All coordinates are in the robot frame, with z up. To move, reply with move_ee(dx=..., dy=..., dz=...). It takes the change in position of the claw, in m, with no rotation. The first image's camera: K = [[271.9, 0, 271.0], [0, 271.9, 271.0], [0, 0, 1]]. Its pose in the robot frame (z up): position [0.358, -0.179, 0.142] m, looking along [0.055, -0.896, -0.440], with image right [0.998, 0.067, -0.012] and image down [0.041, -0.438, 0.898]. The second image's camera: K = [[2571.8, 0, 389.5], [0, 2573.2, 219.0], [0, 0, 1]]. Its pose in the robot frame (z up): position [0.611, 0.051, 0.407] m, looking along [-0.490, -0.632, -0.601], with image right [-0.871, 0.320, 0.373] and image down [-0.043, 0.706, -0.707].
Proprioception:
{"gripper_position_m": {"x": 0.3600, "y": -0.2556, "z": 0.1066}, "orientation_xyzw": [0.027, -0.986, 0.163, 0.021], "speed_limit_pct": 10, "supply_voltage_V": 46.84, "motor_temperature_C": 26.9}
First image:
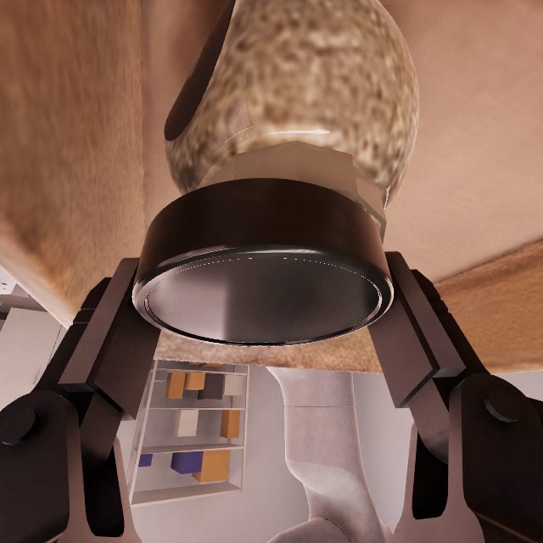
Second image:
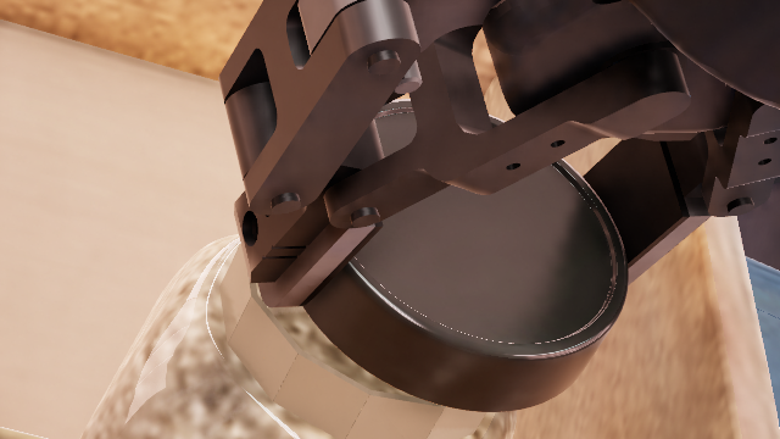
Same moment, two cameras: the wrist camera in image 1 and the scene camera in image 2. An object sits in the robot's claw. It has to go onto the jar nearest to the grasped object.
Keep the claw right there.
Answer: move_ee(dx=0.0000, dy=0.0000, dz=0.0000)
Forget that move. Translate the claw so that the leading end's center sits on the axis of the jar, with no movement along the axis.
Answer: move_ee(dx=0.0081, dy=-0.0028, dz=0.0000)
